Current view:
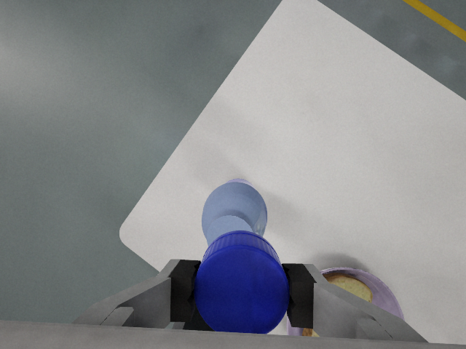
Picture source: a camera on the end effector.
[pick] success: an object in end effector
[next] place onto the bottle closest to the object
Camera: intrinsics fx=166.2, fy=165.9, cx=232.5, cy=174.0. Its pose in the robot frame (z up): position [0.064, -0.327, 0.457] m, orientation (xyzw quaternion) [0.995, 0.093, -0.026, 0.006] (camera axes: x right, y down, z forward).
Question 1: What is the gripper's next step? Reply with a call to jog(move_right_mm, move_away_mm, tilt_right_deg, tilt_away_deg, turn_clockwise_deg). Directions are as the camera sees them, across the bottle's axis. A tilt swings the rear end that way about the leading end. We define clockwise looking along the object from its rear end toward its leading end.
jog(-7.8, -1.5, 0, 1, 0)
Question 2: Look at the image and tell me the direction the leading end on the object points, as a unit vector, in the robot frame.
[0.00, -0.02, -1.00]
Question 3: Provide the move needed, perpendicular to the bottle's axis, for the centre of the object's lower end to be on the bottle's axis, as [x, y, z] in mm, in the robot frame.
[-7.9, 0.7, 0.0]
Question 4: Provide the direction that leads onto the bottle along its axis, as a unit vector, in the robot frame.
[0.00, 0.00, -1.00]
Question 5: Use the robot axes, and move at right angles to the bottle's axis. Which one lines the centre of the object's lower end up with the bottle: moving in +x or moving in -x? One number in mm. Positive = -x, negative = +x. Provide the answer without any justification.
7.9
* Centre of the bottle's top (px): x=230, y=239
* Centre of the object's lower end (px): x=240, y=269
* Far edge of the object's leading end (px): x=237, y=308
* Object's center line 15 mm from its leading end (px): x=240, y=288
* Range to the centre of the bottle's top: 12.7 cm
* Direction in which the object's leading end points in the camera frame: [0.05, 0.01, 1.00]
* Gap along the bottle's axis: 32.6 mm
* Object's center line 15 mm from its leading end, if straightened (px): x=240, y=289
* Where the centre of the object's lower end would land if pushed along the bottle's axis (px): x=240, y=242
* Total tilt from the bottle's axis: 1°
